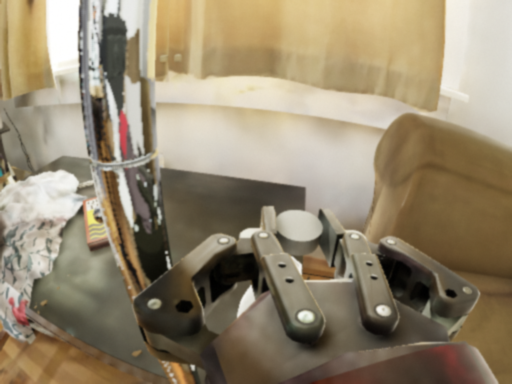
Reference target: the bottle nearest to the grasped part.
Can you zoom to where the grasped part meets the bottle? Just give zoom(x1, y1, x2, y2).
zoom(240, 220, 340, 320)
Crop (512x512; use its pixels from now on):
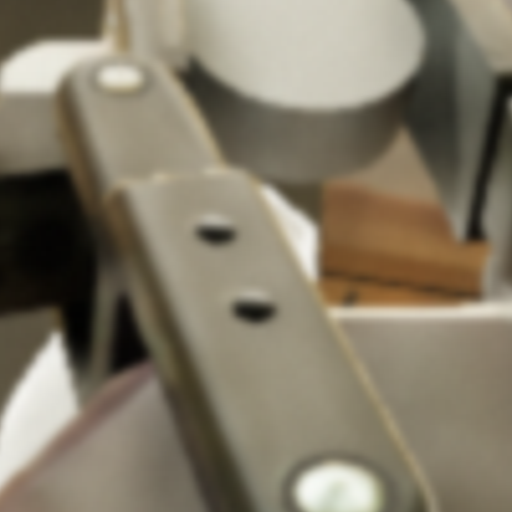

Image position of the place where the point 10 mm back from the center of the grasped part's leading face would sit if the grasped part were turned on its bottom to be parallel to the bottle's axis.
[300, 32]

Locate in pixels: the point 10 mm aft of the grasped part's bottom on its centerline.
[299, 35]

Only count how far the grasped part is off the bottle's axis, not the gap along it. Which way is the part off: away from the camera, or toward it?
away

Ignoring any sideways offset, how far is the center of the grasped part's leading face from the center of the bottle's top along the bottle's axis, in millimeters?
20.3 mm

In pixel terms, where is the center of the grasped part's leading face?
[287, 96]

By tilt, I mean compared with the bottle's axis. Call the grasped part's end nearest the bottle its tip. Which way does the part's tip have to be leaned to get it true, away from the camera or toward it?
Toward

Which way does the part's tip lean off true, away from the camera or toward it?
Away

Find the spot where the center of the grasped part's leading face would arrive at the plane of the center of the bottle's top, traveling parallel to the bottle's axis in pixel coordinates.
[263, 213]
